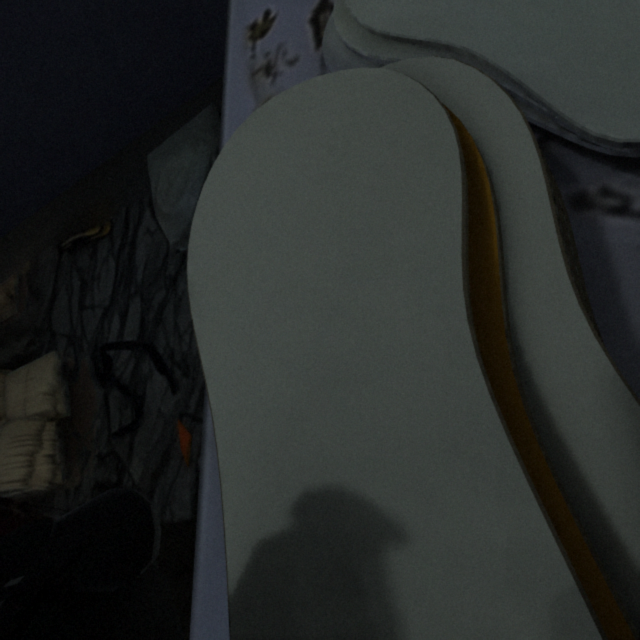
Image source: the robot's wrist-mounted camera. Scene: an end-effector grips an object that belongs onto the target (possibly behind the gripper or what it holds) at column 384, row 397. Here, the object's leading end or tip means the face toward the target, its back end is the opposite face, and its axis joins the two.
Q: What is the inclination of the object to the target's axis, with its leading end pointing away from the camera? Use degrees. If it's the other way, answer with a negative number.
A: 1

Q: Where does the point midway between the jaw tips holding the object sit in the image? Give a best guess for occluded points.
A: (405, 590)

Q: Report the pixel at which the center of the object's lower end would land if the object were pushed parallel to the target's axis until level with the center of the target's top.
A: (375, 378)

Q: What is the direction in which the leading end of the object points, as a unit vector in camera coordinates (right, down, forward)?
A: [0.39, 0.51, 0.76]

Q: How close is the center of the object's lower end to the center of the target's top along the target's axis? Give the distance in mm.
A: 20.0 mm

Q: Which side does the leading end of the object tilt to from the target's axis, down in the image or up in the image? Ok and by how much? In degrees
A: 14° down

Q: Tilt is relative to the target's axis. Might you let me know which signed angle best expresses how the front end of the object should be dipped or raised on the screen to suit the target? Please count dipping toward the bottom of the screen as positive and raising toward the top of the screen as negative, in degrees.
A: -14°

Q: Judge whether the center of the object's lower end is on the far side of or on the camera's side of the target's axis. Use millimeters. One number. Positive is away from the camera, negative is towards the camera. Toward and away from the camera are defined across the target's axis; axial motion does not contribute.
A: 4.6

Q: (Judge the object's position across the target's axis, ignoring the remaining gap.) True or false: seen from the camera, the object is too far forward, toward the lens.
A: False

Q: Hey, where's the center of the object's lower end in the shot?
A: (332, 356)

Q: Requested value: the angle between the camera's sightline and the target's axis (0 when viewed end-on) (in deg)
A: 29
